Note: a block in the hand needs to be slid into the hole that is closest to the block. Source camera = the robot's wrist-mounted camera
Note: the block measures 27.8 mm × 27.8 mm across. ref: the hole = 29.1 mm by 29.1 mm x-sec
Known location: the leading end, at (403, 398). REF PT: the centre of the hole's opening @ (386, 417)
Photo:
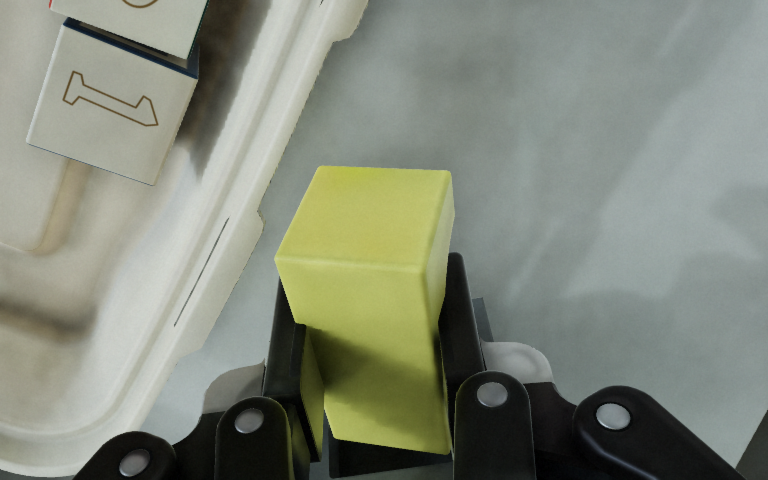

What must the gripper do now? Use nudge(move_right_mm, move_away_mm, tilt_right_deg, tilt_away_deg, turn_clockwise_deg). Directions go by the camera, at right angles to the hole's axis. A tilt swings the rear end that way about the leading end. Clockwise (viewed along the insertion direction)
nudge(-4.9, -1.8, 0, 1, -18)
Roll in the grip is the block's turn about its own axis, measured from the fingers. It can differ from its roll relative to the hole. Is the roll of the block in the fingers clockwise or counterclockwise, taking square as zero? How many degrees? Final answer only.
16° clockwise
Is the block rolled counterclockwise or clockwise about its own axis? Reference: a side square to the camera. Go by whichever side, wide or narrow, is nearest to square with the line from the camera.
Clockwise
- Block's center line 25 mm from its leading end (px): (390, 332)
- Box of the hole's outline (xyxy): [327, 361, 454, 479]
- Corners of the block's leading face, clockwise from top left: (363, 347), (468, 358), (449, 457), (333, 440)
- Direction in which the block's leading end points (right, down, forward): [0.13, 0.73, 0.67]
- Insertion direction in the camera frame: [0.13, 0.74, 0.66]
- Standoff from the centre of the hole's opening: 3.6 mm
